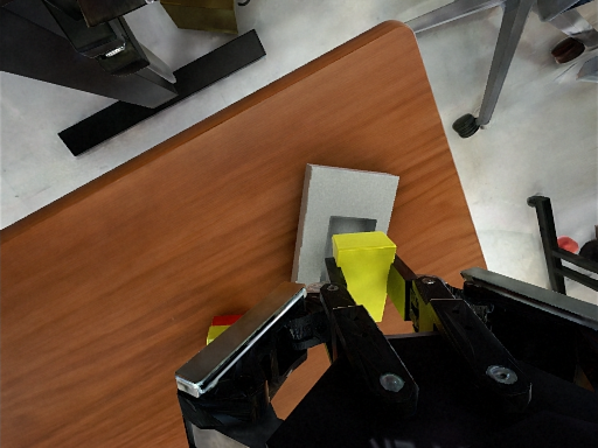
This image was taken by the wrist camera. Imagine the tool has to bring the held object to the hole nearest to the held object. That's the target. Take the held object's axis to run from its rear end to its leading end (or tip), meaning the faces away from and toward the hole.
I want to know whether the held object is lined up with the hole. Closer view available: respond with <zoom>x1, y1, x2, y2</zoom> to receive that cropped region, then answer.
<zoom>260, 170, 420, 330</zoom>
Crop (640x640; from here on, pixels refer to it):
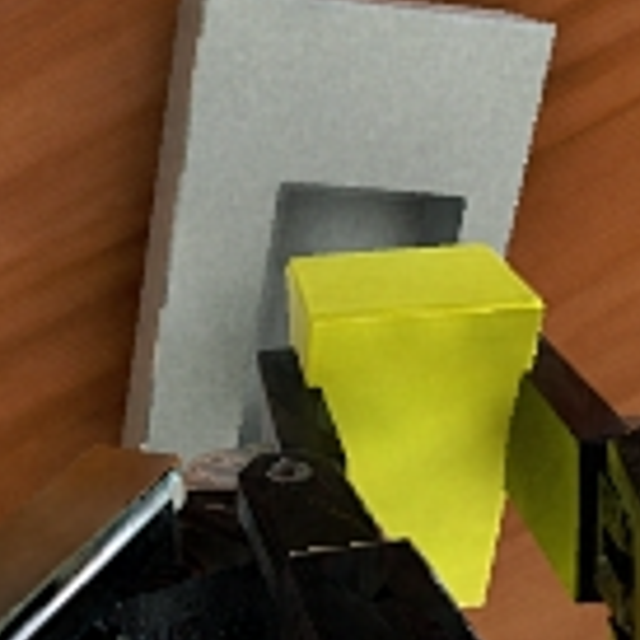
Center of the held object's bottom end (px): x=390, y=433
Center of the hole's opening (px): x=343, y=362
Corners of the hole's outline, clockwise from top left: x=279, y=179, x=467, y=196, x=398, y=524, x=224, y=518
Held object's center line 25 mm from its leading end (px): x=427, y=517
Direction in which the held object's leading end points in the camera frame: [0.00, -0.26, 0.96]
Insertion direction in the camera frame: [-0.14, -0.29, 0.95]
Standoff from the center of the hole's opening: 25.6 mm
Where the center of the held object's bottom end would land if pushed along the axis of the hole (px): x=340, y=364
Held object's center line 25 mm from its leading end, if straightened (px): x=454, y=521
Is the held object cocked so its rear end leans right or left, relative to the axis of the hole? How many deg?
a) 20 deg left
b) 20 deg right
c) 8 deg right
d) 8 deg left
d
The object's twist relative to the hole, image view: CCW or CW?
CCW
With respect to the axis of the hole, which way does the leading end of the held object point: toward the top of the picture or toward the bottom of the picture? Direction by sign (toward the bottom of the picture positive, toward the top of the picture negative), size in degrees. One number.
2
